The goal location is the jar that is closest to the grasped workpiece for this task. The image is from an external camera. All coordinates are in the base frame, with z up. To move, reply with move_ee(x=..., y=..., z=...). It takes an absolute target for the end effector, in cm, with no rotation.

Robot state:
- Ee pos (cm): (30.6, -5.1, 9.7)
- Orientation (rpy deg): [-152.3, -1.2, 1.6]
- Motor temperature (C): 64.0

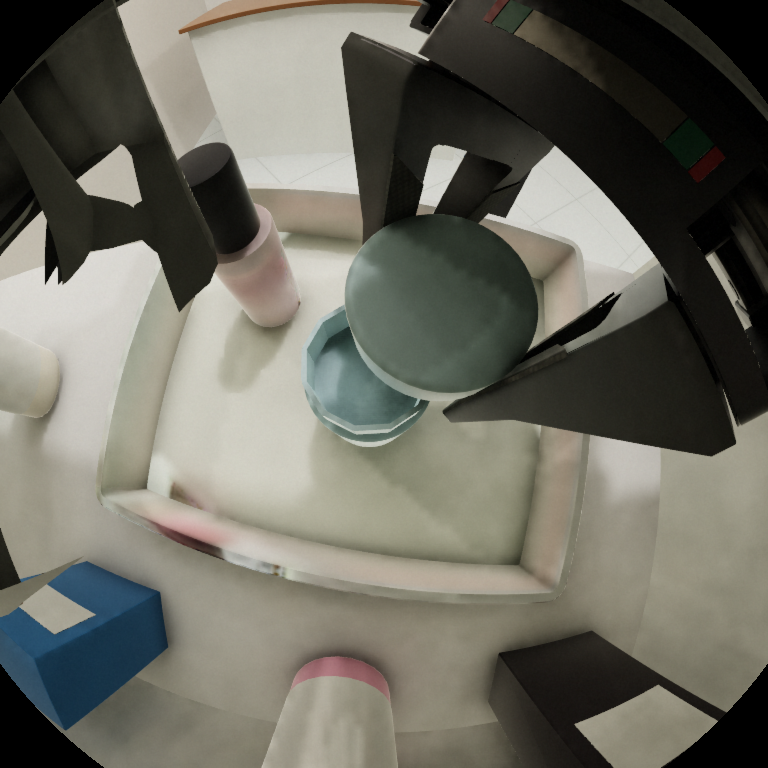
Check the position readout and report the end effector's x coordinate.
30.6
